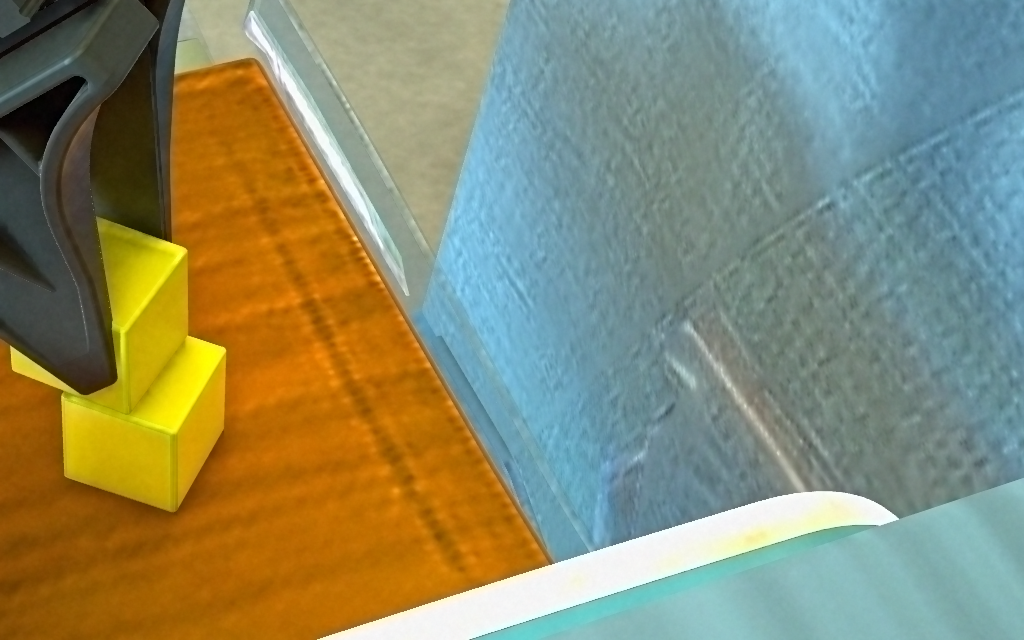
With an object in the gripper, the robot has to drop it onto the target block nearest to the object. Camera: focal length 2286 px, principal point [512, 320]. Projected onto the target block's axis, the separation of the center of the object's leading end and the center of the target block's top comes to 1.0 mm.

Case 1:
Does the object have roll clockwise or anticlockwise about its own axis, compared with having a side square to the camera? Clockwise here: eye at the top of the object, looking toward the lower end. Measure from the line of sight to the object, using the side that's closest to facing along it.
Clockwise
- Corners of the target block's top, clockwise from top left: [115, 309], [228, 346], [175, 434], [58, 396]
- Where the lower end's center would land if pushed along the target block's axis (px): [101, 355]
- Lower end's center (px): [101, 352]
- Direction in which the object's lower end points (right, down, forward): [-0.09, 0.67, 0.74]
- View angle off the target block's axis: 42.0°
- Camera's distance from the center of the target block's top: 53.5 cm

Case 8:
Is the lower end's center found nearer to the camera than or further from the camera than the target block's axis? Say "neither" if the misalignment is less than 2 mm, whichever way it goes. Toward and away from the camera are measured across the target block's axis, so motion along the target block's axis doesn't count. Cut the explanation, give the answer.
Further
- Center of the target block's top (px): [144, 370]

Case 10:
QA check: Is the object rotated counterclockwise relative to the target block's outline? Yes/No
No

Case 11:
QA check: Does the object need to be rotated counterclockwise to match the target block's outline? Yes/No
Yes

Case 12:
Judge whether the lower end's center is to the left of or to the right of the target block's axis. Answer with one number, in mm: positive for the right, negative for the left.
-9.8
